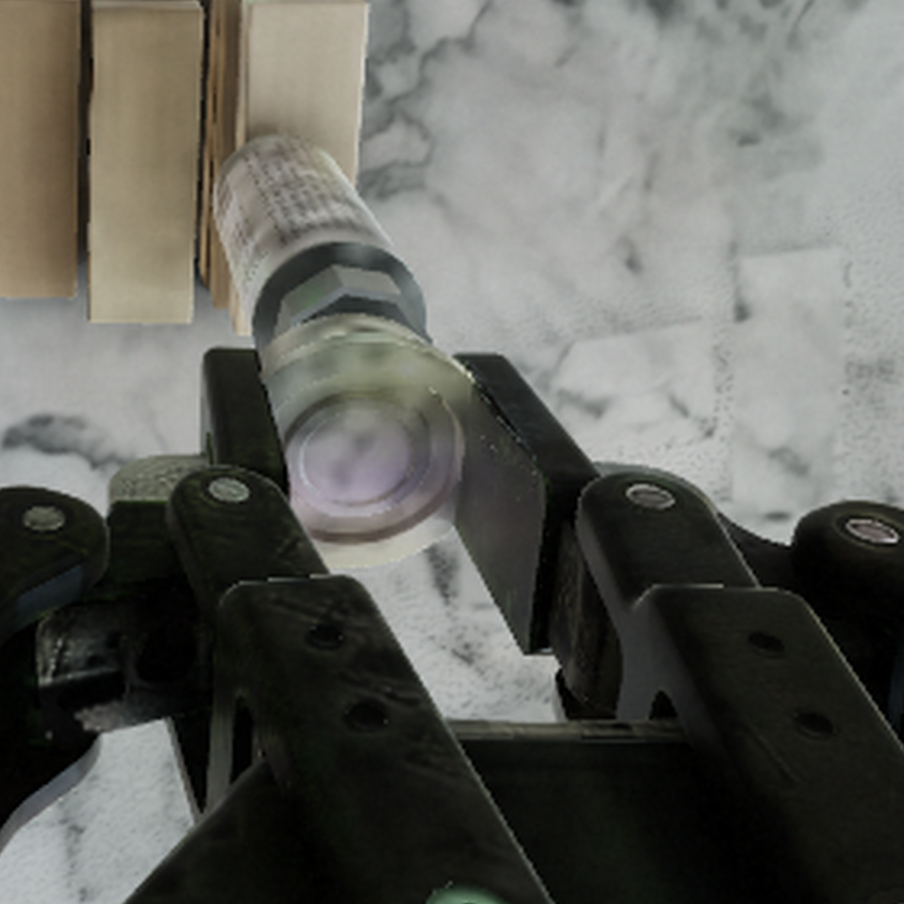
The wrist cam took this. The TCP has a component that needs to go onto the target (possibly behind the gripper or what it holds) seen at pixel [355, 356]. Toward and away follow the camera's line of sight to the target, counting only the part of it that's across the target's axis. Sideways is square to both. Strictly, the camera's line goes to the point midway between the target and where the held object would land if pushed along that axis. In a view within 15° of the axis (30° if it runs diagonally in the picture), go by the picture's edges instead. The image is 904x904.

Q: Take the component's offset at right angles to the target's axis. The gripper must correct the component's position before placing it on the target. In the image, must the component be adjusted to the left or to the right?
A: To the right

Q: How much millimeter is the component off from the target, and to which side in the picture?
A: 5 mm to the left

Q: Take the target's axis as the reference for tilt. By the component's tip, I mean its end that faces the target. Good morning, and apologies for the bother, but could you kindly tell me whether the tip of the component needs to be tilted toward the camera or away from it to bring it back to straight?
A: Away

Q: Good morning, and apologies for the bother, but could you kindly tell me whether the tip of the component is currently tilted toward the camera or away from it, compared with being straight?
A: Toward

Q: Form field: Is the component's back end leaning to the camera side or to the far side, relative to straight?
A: The back end leans 7.1° to the far side.

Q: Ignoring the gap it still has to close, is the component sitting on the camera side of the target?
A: Yes

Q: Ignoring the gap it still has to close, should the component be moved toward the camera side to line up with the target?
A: No

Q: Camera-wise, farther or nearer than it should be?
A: Nearer

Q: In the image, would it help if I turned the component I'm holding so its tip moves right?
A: No
